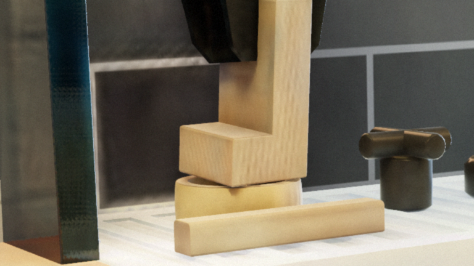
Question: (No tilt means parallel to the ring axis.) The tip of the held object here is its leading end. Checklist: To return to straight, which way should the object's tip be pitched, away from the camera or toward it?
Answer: The tip should be pitched 4° toward the camera.

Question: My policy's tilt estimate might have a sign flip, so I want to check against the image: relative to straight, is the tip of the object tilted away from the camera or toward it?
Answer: The tip is tilted away from the camera.

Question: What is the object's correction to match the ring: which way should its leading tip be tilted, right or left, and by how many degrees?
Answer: Right, 3 degrees

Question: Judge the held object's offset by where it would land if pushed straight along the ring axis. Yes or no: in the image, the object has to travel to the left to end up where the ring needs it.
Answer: Yes
